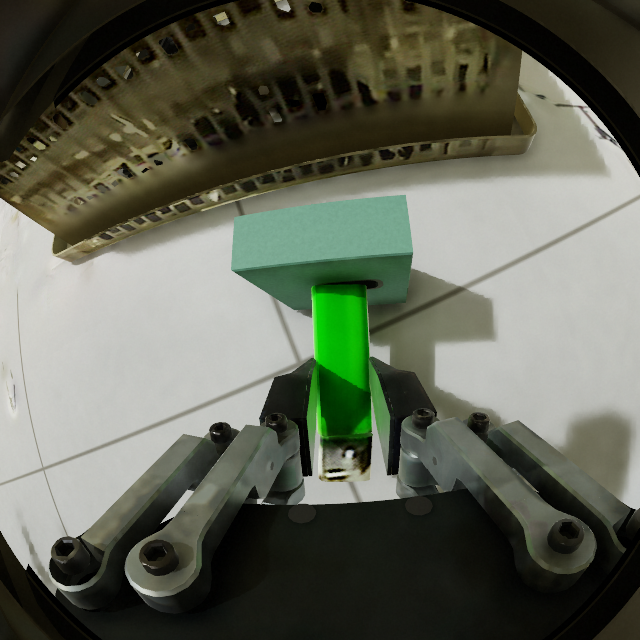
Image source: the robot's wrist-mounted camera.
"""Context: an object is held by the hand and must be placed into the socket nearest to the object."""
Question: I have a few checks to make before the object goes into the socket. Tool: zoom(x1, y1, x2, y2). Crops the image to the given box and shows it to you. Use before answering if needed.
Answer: zoom(210, 220, 490, 500)
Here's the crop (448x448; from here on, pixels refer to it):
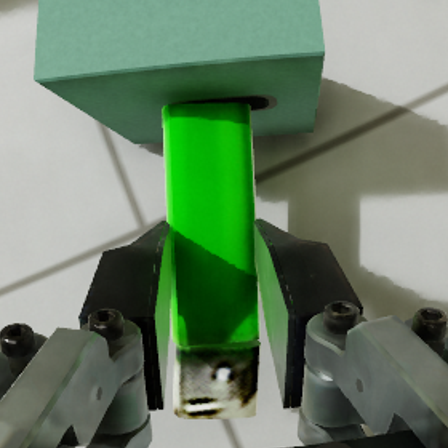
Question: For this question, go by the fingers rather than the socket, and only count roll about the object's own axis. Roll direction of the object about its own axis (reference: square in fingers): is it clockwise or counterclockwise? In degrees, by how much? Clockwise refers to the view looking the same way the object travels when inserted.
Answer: clockwise, 8°
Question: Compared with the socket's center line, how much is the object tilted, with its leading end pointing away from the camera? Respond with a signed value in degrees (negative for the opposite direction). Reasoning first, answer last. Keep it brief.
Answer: If it were straight, the object would be seen about 75° from end-on
It's seen about 80° from end-on
Its rear end leans 80 - 75 = 5° away from the camera, so its leading end points towards the camera
Final answer: -5
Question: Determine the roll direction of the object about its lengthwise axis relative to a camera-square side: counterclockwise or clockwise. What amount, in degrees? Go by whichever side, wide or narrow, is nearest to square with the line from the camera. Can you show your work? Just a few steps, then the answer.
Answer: Across its leading end, its midline runs from [162, 107] to [248, 106]
Square to the camera, that would run from [162, 109] to [249, 105]
So it's rolled about 9° clockwise
Final answer: clockwise, 9°
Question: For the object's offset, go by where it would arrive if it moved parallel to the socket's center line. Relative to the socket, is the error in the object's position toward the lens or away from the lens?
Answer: Toward the lens
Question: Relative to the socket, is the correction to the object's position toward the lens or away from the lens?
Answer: Away from the lens
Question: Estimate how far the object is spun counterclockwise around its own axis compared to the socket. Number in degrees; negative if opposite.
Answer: -18
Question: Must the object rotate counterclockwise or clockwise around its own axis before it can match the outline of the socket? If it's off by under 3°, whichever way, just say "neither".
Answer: counterclockwise
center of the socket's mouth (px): [223, 105]
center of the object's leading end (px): [206, 107]
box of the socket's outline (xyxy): [178, 96, 269, 114]
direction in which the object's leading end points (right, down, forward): [-0.03, -1.00, 0.07]
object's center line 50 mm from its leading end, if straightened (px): [212, 299]
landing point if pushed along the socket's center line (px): [206, 100]
